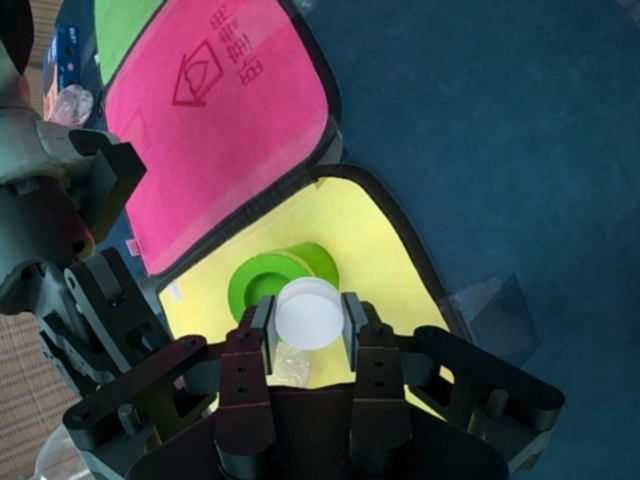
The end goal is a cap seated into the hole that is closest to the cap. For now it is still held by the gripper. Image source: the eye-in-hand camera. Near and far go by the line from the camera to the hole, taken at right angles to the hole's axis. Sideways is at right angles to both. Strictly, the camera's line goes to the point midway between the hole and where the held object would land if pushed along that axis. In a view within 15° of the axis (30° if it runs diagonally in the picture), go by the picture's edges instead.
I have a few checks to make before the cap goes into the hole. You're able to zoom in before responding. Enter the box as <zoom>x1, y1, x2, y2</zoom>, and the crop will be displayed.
<zoom>160, 170, 420, 430</zoom>
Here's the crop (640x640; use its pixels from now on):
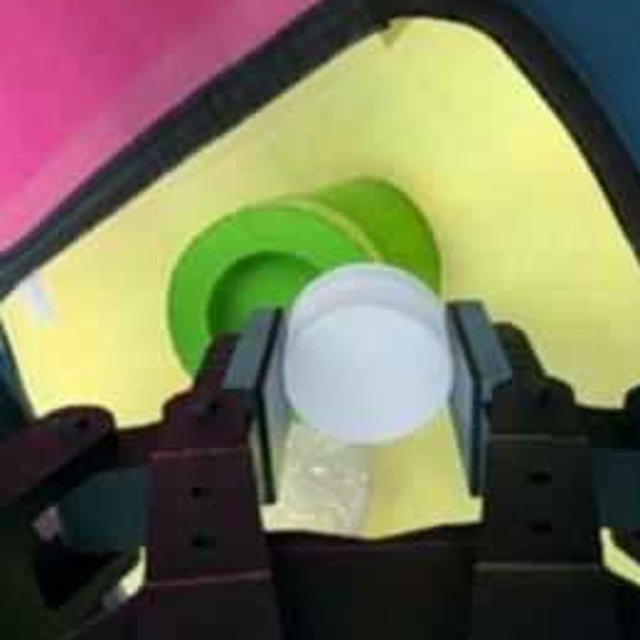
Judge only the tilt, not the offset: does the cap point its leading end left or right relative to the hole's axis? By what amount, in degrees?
10° left
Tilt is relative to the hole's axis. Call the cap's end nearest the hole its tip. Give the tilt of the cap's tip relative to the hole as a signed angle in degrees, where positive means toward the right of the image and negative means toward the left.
-10°
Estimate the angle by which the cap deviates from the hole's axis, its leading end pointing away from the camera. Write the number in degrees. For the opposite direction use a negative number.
-12
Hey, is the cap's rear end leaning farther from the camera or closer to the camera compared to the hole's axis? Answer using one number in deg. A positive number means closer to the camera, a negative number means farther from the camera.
-12
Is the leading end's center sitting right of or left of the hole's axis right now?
Right
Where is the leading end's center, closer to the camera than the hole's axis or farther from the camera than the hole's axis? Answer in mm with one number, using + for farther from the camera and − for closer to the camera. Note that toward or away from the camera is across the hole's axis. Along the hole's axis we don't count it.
-15
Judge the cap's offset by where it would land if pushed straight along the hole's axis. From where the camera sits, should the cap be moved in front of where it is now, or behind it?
behind
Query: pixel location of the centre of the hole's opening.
x=274, y=319
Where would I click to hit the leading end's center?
x=366, y=333
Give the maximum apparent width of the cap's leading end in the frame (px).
158
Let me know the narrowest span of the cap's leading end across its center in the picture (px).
134
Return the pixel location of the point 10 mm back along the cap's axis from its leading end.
x=367, y=360
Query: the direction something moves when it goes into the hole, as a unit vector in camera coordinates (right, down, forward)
[0.03, -0.09, 1.00]
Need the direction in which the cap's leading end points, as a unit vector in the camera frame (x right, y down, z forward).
[-0.05, -0.34, 0.94]
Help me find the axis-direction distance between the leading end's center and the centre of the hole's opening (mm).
28
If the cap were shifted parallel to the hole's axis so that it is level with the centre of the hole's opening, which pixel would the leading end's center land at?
x=374, y=300
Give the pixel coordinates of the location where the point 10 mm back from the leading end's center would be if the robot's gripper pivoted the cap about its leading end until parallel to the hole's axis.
x=363, y=347
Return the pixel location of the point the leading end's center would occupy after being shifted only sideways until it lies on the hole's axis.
x=251, y=354
